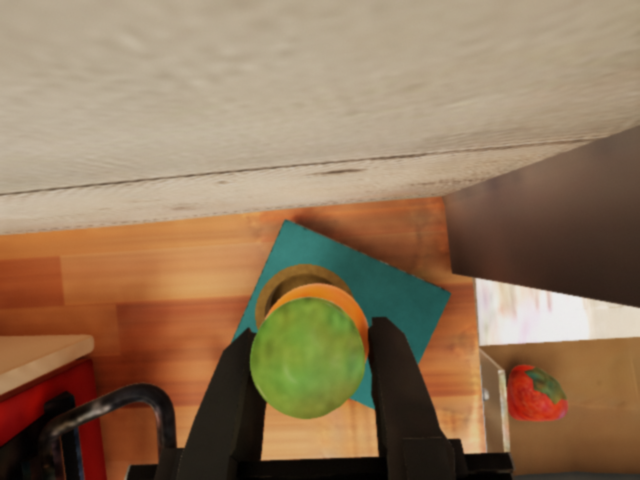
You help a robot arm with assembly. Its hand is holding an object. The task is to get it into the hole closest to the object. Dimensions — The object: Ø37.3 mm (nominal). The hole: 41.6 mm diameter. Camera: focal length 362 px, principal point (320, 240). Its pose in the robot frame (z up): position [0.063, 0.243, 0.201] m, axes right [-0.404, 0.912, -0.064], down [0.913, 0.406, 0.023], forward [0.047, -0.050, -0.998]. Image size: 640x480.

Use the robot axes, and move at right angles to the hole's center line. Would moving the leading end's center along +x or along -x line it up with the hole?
+x
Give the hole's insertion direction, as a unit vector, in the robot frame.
[0.00, 0.00, -1.00]
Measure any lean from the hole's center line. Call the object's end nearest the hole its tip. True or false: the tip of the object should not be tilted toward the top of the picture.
False
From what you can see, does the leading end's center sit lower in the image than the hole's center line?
No
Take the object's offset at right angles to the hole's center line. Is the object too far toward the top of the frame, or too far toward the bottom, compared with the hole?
Too far toward the top
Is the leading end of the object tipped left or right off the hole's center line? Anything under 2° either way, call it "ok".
ok
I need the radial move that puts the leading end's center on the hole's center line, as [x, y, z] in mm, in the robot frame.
[6.9, -7.2, 0.0]
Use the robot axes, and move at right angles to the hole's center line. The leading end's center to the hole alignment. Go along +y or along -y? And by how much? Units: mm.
7.2 mm -y
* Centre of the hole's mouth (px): (305, 314)
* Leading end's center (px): (318, 331)
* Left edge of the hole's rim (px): (264, 314)
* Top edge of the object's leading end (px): (319, 283)
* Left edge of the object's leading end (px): (271, 330)
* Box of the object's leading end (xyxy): [271, 283, 366, 380]
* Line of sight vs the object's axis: 11°
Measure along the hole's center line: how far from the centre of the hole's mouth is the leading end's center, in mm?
Can't tell exactly when looking along the axis: roughly 37 to 56 mm. A look from the side would help.
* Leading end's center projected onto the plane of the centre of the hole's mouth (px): (324, 308)
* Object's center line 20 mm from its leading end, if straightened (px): (314, 347)
